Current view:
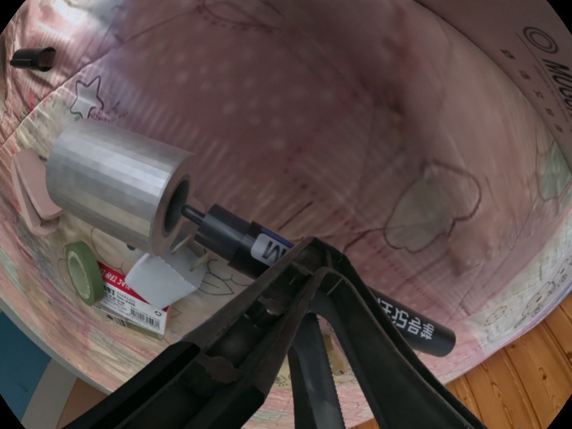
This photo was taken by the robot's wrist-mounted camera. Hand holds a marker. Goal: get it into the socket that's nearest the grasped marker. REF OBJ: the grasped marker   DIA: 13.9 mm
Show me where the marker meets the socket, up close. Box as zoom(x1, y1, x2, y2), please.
zoom(80, 90, 300, 310)
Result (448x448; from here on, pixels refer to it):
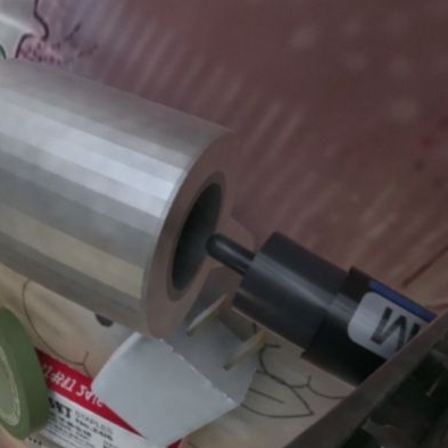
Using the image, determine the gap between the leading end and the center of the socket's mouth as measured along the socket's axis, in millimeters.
2.6 mm
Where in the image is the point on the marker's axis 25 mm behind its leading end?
(372, 337)
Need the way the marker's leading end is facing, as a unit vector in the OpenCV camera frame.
[-0.85, -0.51, -0.13]
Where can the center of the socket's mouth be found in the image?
(197, 236)
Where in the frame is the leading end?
(207, 239)
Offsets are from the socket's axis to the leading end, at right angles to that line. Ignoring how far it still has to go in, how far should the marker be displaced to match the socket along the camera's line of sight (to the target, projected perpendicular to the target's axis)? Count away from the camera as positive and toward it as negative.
+4.4 mm
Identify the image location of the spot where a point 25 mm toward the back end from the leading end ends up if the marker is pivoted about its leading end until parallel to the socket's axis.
(385, 306)
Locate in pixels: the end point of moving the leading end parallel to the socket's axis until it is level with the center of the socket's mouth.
(189, 232)
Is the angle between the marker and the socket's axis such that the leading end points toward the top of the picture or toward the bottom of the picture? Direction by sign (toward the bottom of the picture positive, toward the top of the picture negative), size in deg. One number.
-10
